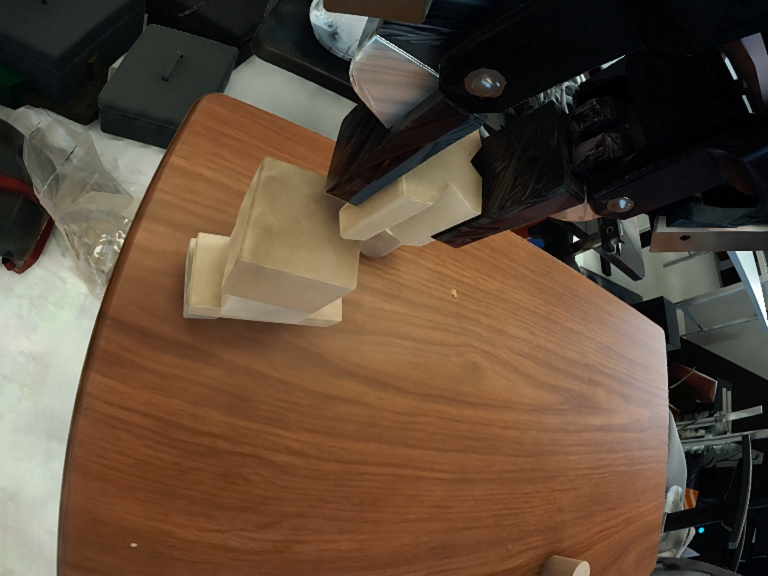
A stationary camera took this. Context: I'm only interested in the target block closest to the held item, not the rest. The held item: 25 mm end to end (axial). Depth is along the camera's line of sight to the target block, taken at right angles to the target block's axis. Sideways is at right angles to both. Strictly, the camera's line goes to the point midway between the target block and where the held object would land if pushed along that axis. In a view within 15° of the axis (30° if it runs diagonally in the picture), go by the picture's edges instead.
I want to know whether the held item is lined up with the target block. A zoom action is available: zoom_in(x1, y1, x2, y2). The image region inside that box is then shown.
zoom_in(150, 110, 470, 430)
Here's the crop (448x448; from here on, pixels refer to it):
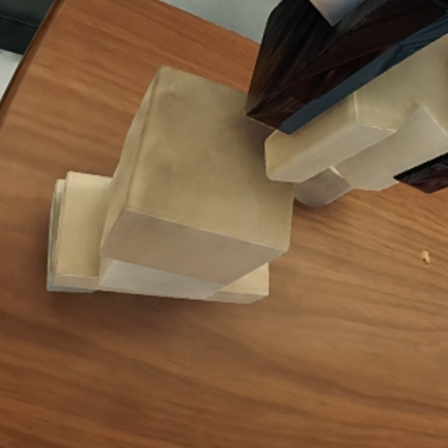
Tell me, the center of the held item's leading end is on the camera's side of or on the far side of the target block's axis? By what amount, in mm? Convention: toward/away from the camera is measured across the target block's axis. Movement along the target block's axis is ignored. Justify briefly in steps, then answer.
Leading end at (321,122), target block at (222,153)
Gap along the axis ≈ 7.2 mm
Pushed straight on, it lands at (302,139)
Its miss has a component of 66.8 px away from the camera
Scale that way ≈ 4.52 px/mm
Offset = 66.8 / 4.52 = 14.8 mm
Answer: 14.8 mm to the far side
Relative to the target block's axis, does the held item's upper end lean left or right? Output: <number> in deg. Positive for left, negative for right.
-5
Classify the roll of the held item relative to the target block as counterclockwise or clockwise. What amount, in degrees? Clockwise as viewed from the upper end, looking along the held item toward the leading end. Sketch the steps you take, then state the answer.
Across its leading end, its midline runs from (317,63) to (327,186)
Matched to the target block, that would run from (329,67) to (314,183)
So it's rolled about 13° counterclockwise
Answer: 13° counterclockwise
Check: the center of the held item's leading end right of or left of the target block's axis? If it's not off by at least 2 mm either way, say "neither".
right
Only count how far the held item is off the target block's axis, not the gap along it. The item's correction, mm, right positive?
-8.2 mm
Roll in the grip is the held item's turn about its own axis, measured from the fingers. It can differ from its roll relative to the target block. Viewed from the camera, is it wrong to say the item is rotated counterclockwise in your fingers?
No
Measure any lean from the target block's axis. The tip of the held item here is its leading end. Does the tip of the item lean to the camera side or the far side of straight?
It leans to the far side, by 2°.
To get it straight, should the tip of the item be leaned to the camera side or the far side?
Lean it 2° to the camera side.
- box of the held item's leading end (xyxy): [260, 50, 380, 192]
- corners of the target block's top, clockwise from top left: (160,60), (304,111), (290,252), (122,209)
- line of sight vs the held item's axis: 40°
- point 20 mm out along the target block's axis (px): (273,96)
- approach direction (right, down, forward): [-0.51, 0.26, 0.82]
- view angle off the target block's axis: 33°
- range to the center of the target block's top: 9.4 cm
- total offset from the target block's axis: 16.9 mm
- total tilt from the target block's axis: 5°
